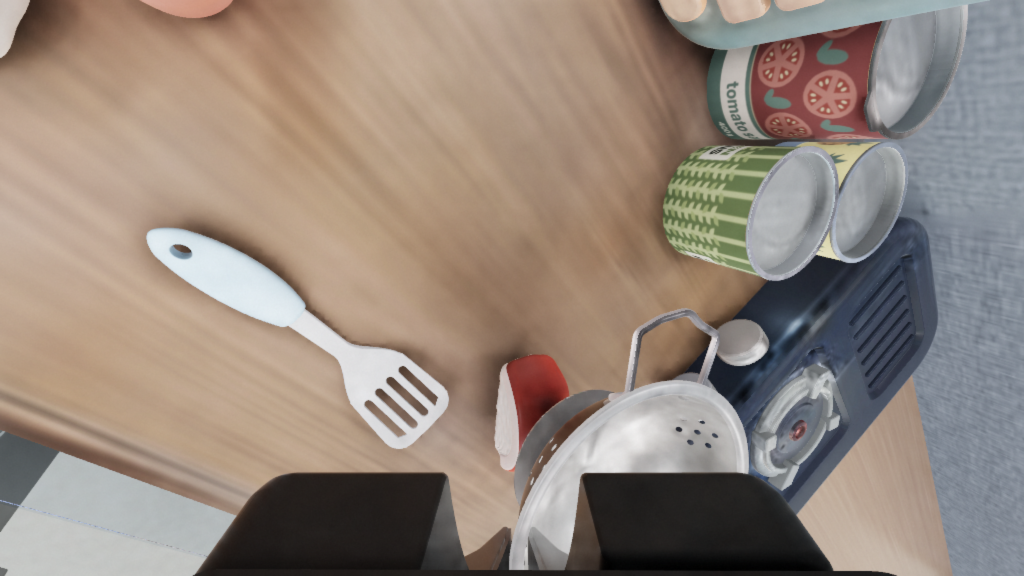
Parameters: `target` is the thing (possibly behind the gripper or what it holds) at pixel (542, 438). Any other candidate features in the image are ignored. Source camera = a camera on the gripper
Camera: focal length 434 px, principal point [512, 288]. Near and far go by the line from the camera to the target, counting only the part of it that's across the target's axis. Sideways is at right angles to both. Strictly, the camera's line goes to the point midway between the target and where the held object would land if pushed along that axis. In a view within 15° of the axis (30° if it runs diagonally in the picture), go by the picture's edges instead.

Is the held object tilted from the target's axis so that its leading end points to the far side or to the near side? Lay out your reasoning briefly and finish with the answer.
Leading end at [580, 458]
10 mm back along its center line: [594, 472]
If it were straight, that would be at [594, 474]
The difference has a component of 1.4 px to the near side
At about 1.64 px/mm, that's 1.4 / 1.64 = 0.9 mm
Its rear end leans asin(0.9 / 10) = 5° that way, so its leading end points to the far side
So: far side

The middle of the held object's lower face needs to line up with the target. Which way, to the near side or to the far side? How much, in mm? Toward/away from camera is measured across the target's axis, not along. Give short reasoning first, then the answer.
Leading end at [580, 458], target at [542, 438]
Gap along the axis ≈ 22.9 mm
Pushed straight on, it lands at [551, 426]
Its miss has a component of 3.1 px to the near side
Scale that way ≈ 1.57 px/mm
Offset = 3.1 / 1.57 = 2.0 mm
So: 2.0 mm to the far side

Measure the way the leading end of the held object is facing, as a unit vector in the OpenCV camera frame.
[-0.42, -0.20, 0.88]

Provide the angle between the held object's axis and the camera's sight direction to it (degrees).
47

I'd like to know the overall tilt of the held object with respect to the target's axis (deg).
6
